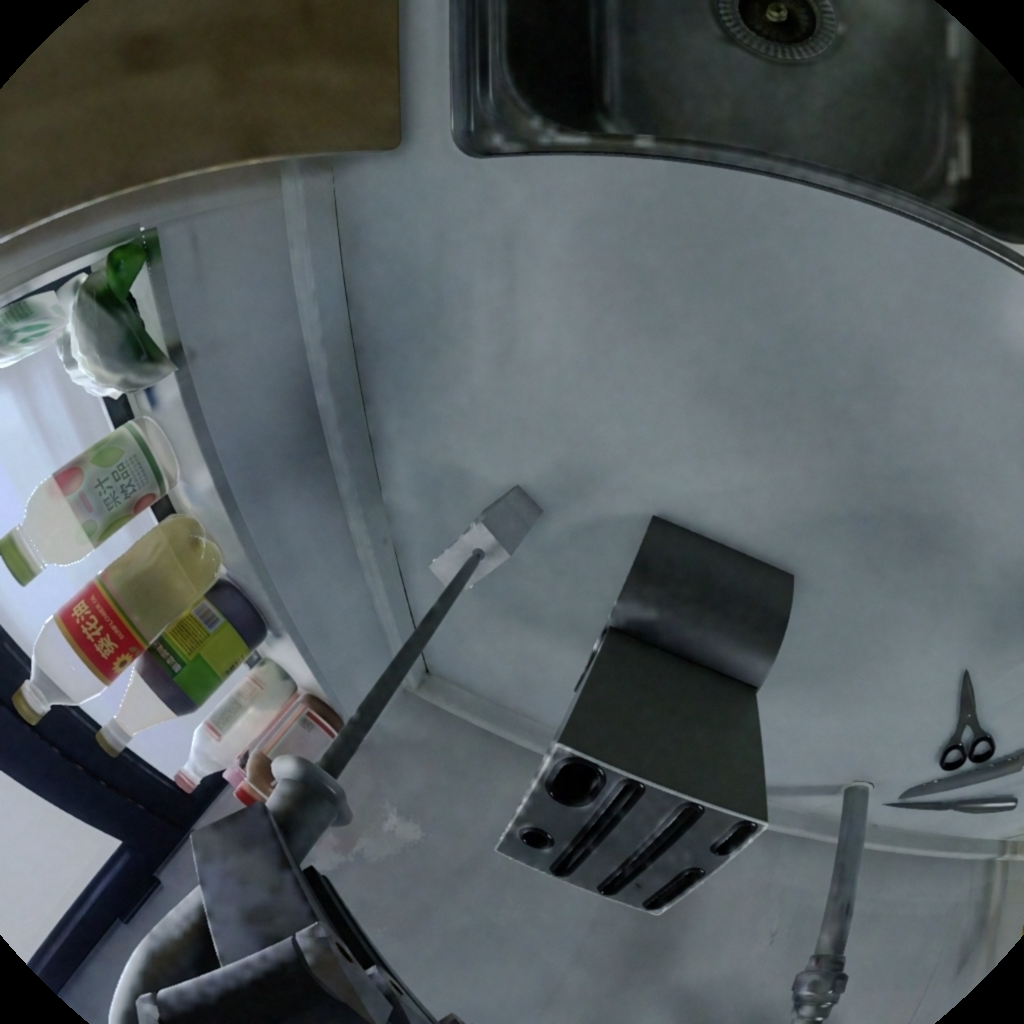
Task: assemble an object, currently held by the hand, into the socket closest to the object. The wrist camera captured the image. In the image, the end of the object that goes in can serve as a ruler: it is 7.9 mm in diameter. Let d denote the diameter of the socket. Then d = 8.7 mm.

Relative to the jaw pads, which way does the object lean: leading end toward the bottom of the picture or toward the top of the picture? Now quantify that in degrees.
Down, 1°
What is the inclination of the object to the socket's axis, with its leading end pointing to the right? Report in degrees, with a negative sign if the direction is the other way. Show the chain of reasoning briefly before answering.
Leading end at [478, 555]
50 mm back along its center line: [451, 592]
If it were straight, that would be at [447, 588]
The difference has a component of 4.2 px to the right
At about 1.75 px/mm, that's 4.2 / 1.75 = 2.4 mm
Its back end leans asin(2.4 / 50) = 3° that way, so its leading end points to the left
Final answer: -3
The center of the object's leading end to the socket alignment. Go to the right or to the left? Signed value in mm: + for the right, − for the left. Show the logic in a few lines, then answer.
Leading end at [478, 555], socket at [478, 554]
Gap along the axis ≈ 1.4 mm
Pushed straight in, it lands at [478, 554]
Its miss has a component of 0.2 px to the right
Scale that way ≈ 1.51 px/mm
Offset = 0.2 / 1.51 = 0.1 mm
Final answer: -0.1
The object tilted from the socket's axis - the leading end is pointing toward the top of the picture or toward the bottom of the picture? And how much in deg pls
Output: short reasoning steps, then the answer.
Leading end at [478, 555]
50 mm back along its center line: [451, 592]
If it were straight, that would be at [447, 588]
The difference has a component of 3.2 px toward the bottom of the picture
At about 1.68 px/mm, that's 3.2 / 1.68 = 1.9 mm
Its back end leans asin(1.9 / 50) = 2° that way, so its leading end points toward the top of the picture
Final answer: Up, 2°
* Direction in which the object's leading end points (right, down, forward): [0.21, -0.32, 0.92]
